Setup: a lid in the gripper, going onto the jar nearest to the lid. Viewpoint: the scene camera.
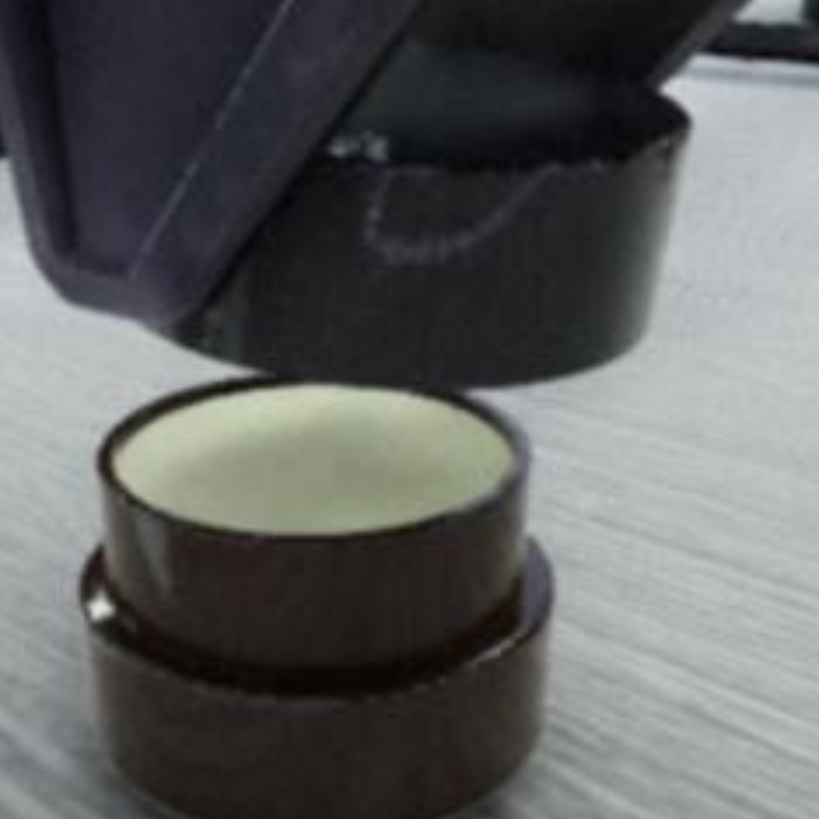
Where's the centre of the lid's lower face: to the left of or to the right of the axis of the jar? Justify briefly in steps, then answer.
Leading end at (375, 284), jar at (311, 443)
Gap along the axis ≈ 16.1 mm
Pushed straight on, it lands at (374, 460)
Its miss has a component of 63.0 px to the right
Scale that way ≈ 11.03 px/mm
Offset = 63.0 / 11.03 = 5.7 mm
Answer: Right
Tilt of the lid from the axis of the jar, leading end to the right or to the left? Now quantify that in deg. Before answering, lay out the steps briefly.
Leading end at (375, 284)
10 mm back along its center line: (387, 164)
If it were straight, that would be at (376, 163)
The difference has a component of 10.7 px to the right
At about 12.54 px/mm, that's 10.7 / 12.54 = 0.9 mm
Its rear end leans asin(0.9 / 10) = 5° that way, so its leading end points to the left
Answer: Left, 5 deg
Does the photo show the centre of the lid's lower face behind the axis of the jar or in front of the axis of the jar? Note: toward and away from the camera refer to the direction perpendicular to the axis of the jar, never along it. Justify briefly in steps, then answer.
Leading end at (375, 284), jar at (311, 443)
Gap along the axis ≈ 16.1 mm
Pushed straight on, it lands at (374, 460)
Its miss has a component of 18.0 px toward the viewer
Scale that way ≈ 4.39 px/mm
Offset = 18.0 / 4.39 = 4.1 mm
Answer: In front
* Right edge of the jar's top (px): (532, 440)
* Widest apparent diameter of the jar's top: 434 px
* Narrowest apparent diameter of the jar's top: 173 px
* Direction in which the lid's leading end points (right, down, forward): [-0.04, 0.86, 0.51]
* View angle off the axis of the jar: 67 deg
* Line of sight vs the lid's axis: 71 deg
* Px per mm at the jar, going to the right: 10.8
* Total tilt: 5 deg
